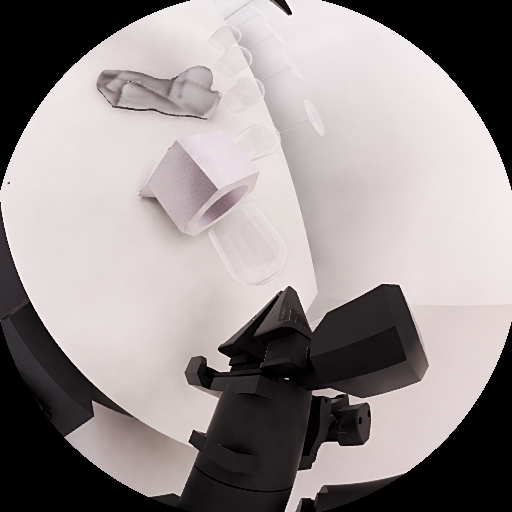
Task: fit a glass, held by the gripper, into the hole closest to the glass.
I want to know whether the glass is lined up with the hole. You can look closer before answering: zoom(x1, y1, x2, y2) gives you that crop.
zoom(160, 150, 310, 300)
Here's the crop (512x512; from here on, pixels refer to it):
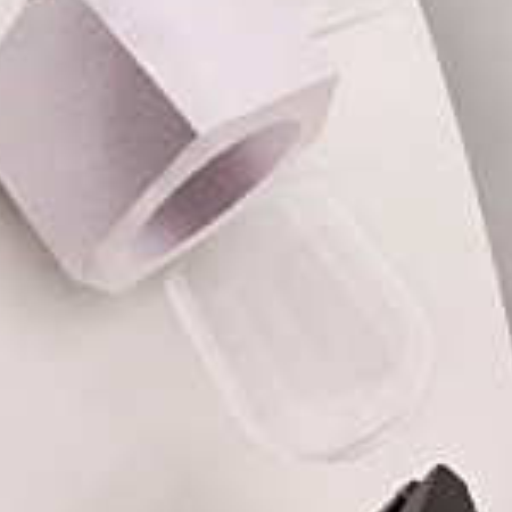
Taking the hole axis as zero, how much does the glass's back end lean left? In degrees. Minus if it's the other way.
6
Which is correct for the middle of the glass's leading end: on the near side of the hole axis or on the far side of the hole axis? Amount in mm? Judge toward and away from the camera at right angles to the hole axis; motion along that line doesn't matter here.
Unclear from this view: somewhere between 5.0 mm to the far side and 22.0 mm to the far side. A closer look or another angle would help.
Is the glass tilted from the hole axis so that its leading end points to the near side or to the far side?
far side
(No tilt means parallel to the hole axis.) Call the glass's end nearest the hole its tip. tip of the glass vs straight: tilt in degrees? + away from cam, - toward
+12°
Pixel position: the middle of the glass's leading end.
(249, 240)
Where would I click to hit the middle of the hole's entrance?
(215, 193)
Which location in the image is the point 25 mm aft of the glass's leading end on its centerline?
(296, 312)
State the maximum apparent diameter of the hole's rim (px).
223
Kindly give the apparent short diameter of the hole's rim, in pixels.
51
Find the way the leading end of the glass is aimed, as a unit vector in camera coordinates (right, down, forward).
[-0.54, -0.83, 0.12]
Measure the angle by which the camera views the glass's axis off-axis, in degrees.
70
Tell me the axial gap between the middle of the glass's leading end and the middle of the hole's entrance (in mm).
14.5
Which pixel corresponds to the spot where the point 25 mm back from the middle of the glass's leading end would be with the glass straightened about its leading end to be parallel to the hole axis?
(305, 309)
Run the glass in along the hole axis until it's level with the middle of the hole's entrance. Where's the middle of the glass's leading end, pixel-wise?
(217, 200)
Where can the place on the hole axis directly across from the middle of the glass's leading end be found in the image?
(248, 234)
